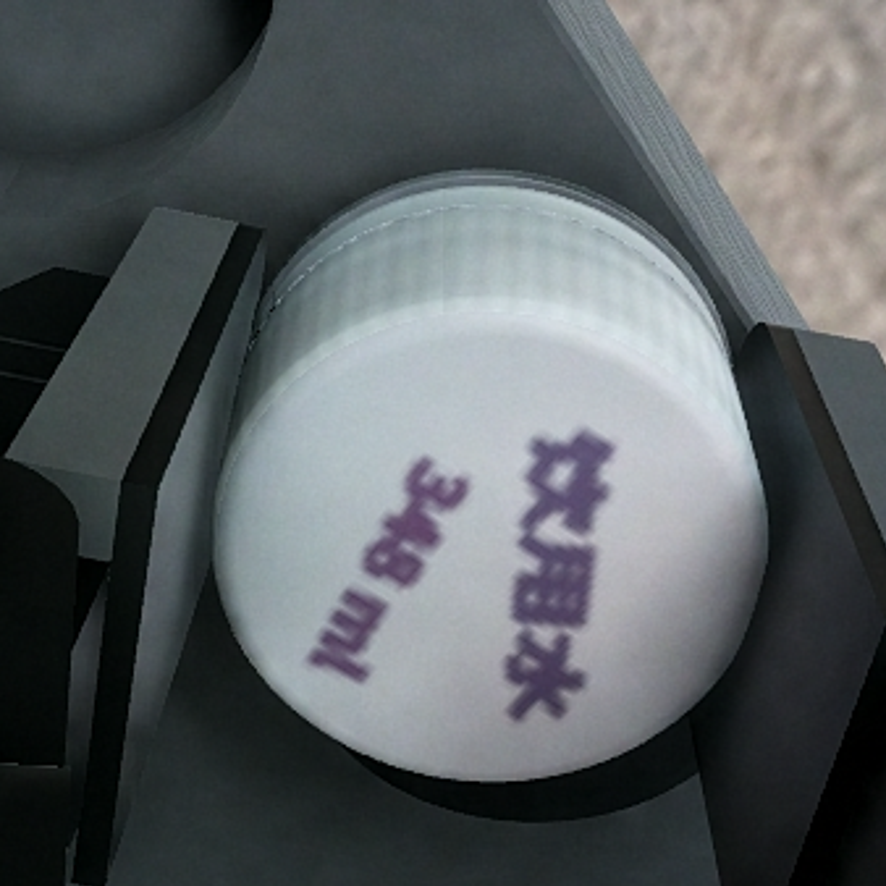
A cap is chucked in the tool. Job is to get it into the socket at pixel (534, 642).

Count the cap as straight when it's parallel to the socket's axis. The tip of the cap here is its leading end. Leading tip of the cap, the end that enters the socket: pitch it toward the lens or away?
Toward the lens

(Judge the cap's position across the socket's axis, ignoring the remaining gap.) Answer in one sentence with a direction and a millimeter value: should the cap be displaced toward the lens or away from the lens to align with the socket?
It should be displaced 21.7 mm away from the lens.

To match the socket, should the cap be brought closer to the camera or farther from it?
Farther

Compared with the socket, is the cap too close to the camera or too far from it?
Too close

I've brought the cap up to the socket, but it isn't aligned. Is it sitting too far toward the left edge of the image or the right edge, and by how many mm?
The left edge, 2.9 mm

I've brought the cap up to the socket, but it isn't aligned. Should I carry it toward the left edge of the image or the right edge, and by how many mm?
The right edge, 2.9 mm

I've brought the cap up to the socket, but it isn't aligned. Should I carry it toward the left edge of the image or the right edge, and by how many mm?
The right edge, 2.9 mm
